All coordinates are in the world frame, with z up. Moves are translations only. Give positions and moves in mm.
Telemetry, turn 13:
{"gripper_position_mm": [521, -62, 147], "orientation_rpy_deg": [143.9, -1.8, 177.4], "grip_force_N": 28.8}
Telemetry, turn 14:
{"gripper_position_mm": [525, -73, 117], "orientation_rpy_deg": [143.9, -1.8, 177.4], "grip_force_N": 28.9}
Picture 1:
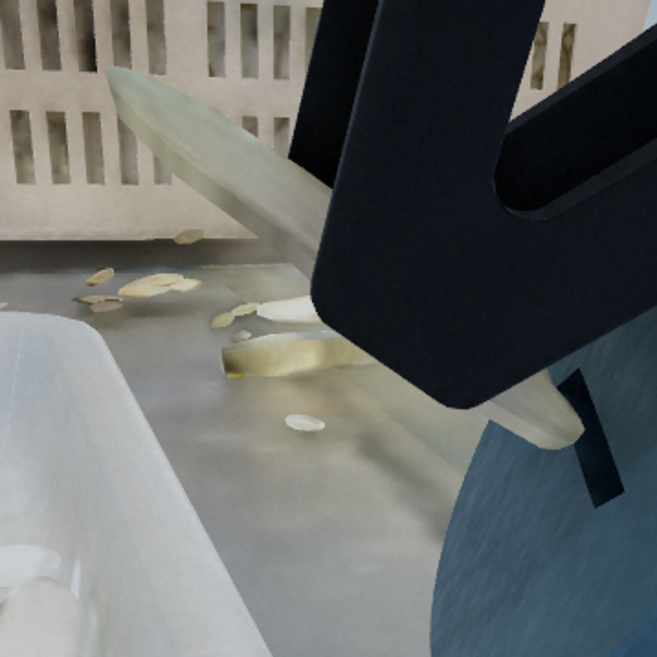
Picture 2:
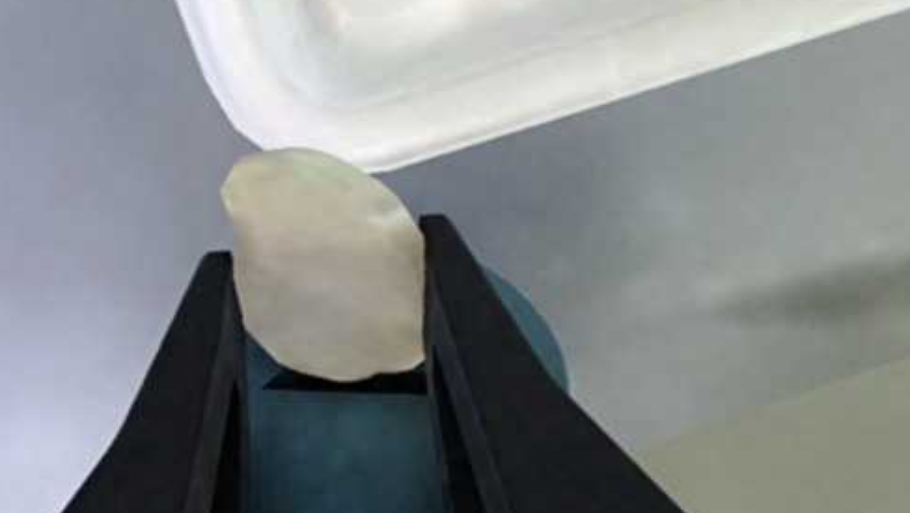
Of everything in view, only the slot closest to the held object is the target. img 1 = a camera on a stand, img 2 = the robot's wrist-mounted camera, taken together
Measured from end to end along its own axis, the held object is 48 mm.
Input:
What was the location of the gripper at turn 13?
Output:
[521, -62, 147]

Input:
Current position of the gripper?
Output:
[525, -73, 117]

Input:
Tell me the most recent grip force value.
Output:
28.9 N
